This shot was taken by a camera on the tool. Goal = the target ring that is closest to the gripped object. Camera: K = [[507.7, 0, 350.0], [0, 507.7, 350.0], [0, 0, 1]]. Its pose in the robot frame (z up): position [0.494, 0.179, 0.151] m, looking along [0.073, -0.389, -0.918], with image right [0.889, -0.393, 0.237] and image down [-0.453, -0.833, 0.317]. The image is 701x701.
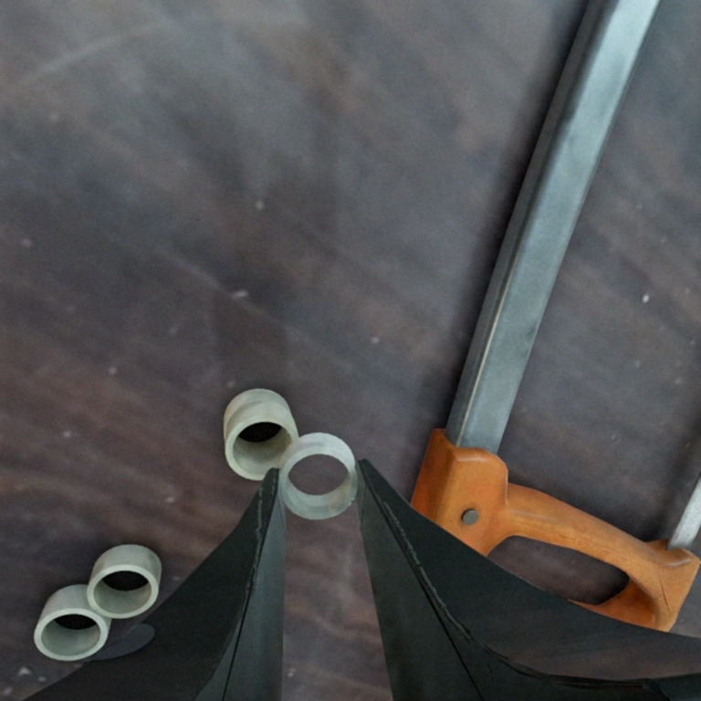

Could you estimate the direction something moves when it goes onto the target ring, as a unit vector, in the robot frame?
[0.00, 0.00, -1.00]

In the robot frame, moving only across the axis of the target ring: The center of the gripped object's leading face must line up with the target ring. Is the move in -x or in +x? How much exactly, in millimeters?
11.5 mm -x

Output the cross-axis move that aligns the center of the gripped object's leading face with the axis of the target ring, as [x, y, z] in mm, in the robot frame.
[-11.5, 9.4, 0.0]

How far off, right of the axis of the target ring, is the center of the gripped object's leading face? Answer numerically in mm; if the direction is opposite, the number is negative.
13.4

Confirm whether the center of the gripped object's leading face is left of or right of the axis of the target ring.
right

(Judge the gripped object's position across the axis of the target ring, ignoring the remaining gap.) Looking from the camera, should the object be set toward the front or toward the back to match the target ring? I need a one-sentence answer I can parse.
It should be set toward the front.

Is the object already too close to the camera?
No

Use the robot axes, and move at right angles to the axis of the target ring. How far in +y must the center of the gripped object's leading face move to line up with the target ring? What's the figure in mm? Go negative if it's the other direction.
9.4

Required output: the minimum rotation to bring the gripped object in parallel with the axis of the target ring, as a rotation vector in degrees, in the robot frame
[9, 5, 0]

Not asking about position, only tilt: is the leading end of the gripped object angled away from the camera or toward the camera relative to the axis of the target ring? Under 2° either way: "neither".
away

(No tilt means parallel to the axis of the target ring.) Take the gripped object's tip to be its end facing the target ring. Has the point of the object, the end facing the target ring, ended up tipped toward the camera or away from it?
Away from it

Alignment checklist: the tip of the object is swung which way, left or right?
right

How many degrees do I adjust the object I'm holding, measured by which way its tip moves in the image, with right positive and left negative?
-7°
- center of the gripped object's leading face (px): (317, 467)
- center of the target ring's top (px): (263, 448)
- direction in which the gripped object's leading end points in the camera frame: [-0.10, -0.23, 0.97]
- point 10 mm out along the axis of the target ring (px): (266, 467)
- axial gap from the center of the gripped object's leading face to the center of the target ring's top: 7.3 mm
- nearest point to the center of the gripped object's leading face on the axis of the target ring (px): (265, 461)
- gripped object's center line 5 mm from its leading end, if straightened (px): (320, 477)
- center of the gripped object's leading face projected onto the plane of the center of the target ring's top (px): (313, 454)
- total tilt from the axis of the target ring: 10°
